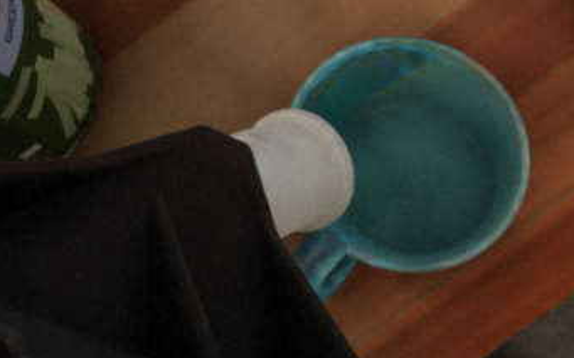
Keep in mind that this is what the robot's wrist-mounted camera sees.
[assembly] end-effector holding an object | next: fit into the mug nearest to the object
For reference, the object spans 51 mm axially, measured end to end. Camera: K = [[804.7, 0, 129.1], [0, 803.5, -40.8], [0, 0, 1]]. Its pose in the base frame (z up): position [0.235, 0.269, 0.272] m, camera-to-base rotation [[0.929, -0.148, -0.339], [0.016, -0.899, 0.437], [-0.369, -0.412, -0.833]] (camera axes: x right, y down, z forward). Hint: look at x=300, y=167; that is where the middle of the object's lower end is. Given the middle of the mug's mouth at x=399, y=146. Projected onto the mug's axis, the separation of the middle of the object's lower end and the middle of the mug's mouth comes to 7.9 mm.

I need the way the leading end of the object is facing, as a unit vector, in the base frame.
[0.38, 0.35, -0.86]
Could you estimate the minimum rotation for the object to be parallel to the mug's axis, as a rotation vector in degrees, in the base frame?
[-21, 23, 0]
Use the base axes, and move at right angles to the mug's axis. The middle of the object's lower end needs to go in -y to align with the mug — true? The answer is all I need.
No
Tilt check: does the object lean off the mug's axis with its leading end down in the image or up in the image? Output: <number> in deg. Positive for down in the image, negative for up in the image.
-20
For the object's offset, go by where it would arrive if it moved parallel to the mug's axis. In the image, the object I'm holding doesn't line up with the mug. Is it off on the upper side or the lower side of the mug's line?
lower
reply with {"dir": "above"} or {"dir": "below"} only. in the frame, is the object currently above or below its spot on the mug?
{"dir": "below"}
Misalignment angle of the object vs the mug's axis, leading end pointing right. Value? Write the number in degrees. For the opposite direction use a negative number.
+23
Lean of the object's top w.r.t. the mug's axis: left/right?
Left
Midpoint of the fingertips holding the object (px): x=180, y=189
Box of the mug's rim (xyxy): [289, 41, 521, 263]
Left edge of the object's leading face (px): x=252, y=167
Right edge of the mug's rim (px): x=519, y=136
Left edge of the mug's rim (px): x=289, y=155
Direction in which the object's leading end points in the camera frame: [0.68, -0.01, 0.74]
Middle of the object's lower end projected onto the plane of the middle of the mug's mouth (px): x=306, y=173
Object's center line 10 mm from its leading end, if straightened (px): x=292, y=159
